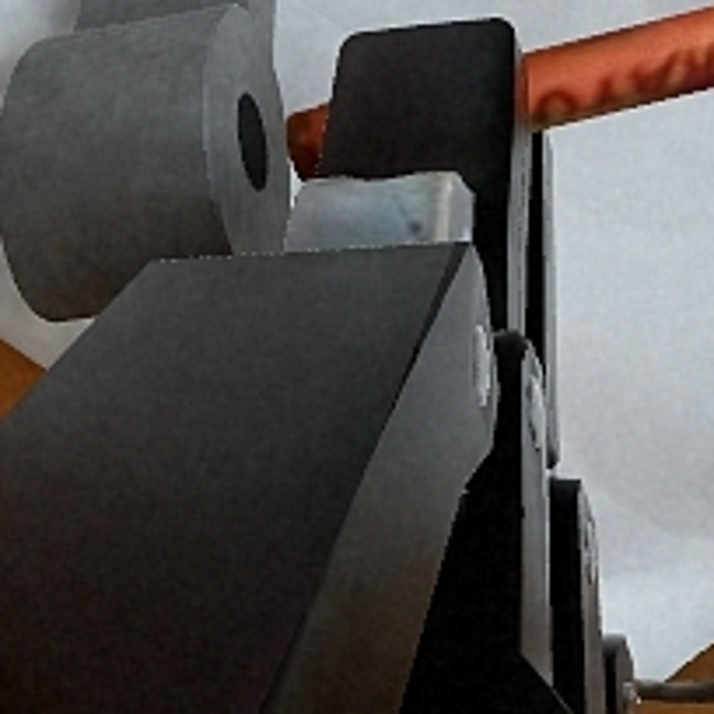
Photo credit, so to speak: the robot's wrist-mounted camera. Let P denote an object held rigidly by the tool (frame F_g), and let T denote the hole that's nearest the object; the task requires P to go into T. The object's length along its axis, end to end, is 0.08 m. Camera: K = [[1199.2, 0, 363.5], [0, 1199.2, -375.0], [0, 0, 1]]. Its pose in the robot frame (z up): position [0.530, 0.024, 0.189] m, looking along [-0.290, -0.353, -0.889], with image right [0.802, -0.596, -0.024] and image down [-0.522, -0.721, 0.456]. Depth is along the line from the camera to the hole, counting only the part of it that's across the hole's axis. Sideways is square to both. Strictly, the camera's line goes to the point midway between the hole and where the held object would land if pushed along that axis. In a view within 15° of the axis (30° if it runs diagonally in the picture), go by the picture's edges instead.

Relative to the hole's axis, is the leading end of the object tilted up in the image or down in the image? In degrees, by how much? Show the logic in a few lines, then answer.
Leading end at [295, 150]
50 mm back along its center line: [696, 51]
If it were straight, that would be at [706, 84]
The difference has a component of 34.0 px up in the image
At about 9.19 px/mm, that's 34.0 / 9.19 = 3.7 mm
Its rear end leans asin(3.7 / 50) = 4° that way, so its leading end points down in the image
=> 4 degrees down
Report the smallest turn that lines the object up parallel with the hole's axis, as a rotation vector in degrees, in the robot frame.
[-2, -4, -2]
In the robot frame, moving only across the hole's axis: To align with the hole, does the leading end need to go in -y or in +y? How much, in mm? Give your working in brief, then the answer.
Move down in the image ≈ -1.8 mm, along [-0.25, -0.61, 0.75]
Move away from the camera ≈ 3.7 mm, along [-0.28, -0.70, -0.66]
y: -1.8 × -0.61 + 3.7 × -0.7 = -1.5 mm
=> 1.5 mm -y
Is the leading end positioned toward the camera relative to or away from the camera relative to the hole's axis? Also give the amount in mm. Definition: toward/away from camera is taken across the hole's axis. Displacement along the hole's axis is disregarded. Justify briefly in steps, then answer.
Leading end at [295, 150], hole at [252, 141]
Gap along the axis ≈ 6.4 mm
Pushed straight in, it lands at [245, 158]
Its miss has a component of 8.7 px toward the camera
Scale that way ≈ 2.38 px/mm
Offset = 8.7 / 2.38 = 3.7 mm
=> 3.7 mm toward
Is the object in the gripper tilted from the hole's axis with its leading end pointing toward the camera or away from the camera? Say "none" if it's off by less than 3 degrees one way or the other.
none
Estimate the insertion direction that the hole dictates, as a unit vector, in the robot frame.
[-0.93, 0.37, 0.00]
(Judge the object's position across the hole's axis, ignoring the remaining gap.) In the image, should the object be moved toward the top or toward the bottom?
Top
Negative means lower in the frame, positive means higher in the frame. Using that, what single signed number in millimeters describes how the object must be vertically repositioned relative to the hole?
+1.8 mm
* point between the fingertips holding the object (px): [449, 92]
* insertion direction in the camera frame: [-0.97, 0.21, 0.14]
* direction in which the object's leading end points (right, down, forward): [-0.96, 0.27, 0.09]
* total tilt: 4 degrees
